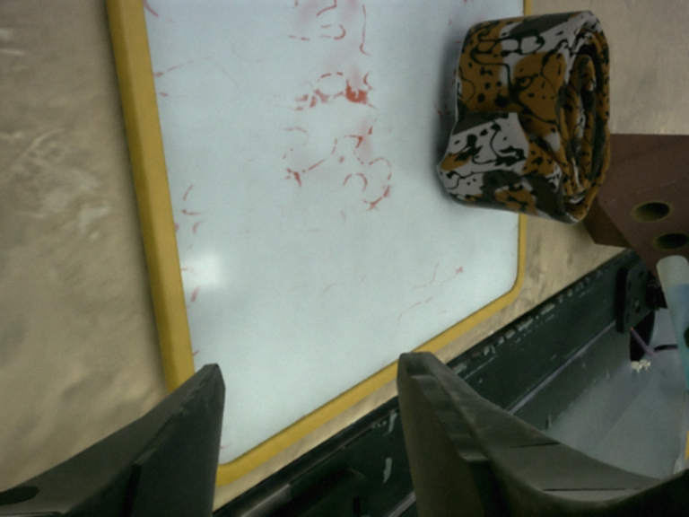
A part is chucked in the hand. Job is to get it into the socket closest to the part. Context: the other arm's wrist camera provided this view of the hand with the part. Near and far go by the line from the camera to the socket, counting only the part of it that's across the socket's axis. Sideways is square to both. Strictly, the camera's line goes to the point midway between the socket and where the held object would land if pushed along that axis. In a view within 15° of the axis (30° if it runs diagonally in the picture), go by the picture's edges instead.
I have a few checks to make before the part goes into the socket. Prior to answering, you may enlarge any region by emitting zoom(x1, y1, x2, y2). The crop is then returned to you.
zoom(529, 190, 689, 350)
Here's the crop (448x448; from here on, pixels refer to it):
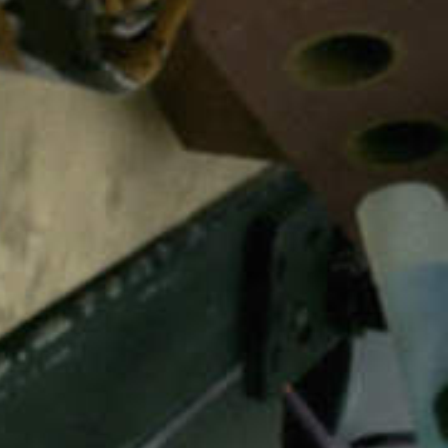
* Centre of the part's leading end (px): (398,201)
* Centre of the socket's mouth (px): (399,143)
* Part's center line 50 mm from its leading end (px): (443,367)
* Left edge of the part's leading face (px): (357,208)
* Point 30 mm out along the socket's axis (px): (416,239)
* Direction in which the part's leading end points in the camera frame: [0.07, -0.83, 0.55]
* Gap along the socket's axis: 19 mm
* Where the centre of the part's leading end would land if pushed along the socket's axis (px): (388,141)
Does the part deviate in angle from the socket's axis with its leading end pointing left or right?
Left
